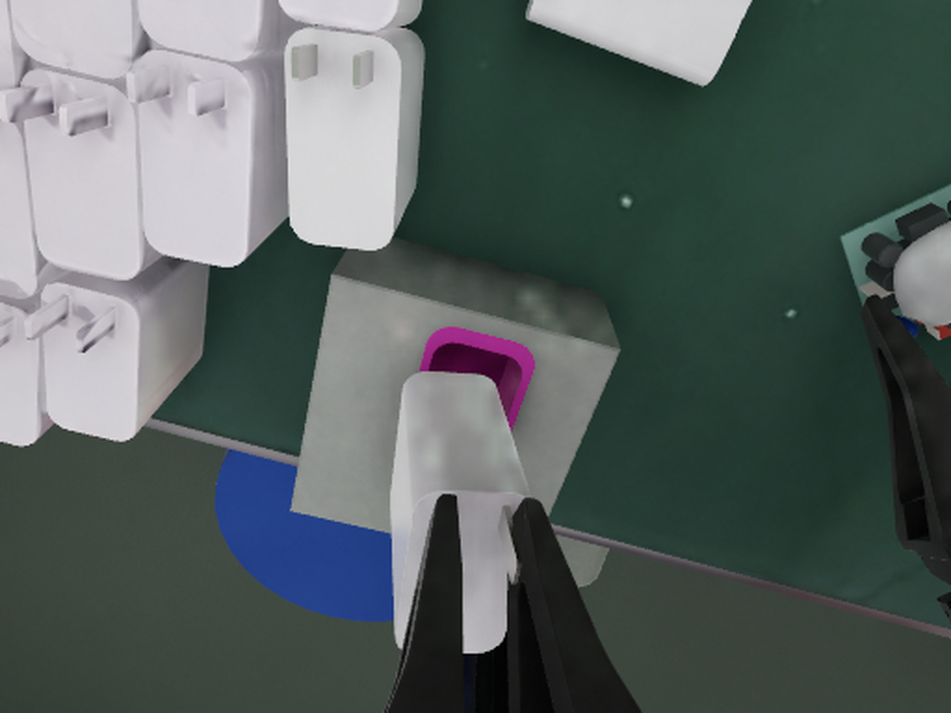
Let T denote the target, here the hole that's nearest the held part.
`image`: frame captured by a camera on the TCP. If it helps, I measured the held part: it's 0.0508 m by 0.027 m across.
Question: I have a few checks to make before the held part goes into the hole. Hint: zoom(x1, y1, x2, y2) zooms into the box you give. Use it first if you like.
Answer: zoom(250, 183, 780, 713)
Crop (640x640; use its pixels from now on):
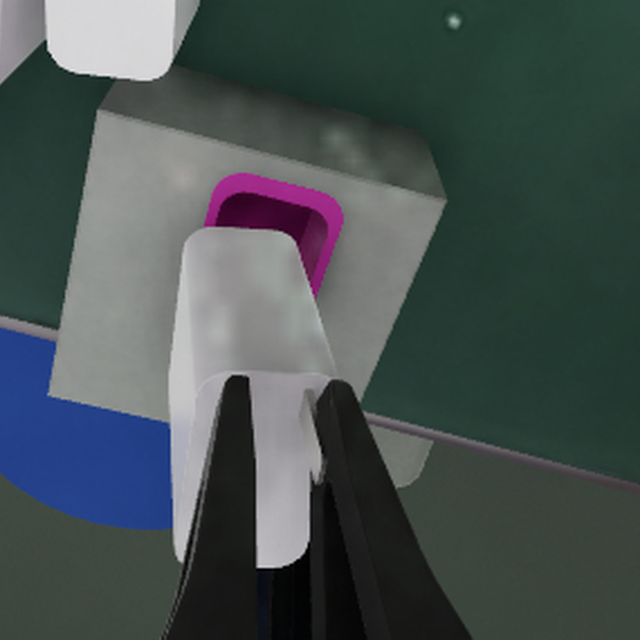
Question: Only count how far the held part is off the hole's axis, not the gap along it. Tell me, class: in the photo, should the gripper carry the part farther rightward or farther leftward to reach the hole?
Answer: It should carry it farther rightward.
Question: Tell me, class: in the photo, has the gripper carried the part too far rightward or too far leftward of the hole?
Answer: It has carried it too far leftward.
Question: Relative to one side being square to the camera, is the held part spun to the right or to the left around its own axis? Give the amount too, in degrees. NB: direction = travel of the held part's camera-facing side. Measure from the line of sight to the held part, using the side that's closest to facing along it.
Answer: 14° right
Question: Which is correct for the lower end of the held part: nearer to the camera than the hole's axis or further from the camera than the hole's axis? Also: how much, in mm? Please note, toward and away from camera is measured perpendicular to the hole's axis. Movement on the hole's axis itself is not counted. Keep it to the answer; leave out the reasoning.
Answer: 1.0 mm further
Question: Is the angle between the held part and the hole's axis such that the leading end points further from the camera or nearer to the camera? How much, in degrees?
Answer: 1° further
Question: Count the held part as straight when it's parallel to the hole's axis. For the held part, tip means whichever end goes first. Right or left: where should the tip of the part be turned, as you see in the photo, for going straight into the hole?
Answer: right
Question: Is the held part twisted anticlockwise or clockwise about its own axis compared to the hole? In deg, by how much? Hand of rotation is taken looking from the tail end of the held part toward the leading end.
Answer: 6° anticlockwise
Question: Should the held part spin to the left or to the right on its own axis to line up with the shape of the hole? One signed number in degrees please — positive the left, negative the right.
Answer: -6
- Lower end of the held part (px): (231, 318)
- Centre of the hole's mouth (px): (254, 284)
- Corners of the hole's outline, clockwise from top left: (225, 185), (335, 214), (279, 370), (181, 347)
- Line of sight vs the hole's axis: 34°
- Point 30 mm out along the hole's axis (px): (247, 358)
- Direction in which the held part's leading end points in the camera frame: [-0.14, -0.47, 0.87]
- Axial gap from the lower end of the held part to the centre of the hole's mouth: 14.1 mm
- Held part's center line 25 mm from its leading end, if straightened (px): (221, 387)
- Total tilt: 10°
